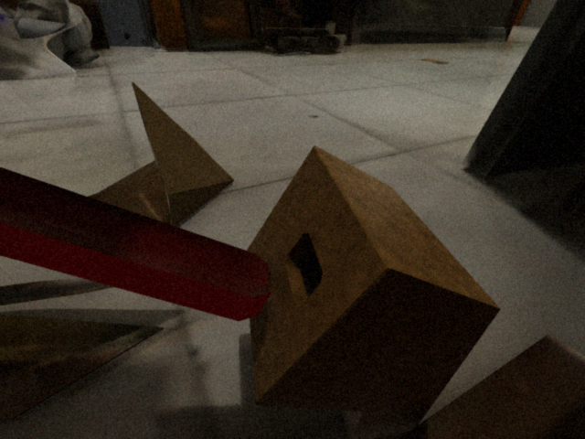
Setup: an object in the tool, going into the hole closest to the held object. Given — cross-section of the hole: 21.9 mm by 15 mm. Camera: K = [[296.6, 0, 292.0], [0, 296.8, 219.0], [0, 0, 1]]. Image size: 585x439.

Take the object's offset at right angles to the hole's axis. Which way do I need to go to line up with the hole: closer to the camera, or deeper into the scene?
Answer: Closer to the camera.
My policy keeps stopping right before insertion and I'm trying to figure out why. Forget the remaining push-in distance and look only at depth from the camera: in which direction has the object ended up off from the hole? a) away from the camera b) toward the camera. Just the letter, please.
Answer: a
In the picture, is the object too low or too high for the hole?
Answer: It's too low in the picture.
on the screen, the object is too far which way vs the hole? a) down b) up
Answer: a
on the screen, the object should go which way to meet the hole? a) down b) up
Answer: b
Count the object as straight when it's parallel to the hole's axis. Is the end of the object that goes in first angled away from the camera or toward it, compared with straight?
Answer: toward
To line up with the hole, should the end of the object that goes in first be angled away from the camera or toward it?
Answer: away
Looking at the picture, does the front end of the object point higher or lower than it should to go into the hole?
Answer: lower
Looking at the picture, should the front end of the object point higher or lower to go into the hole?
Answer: higher
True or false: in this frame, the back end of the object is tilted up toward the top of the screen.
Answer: True
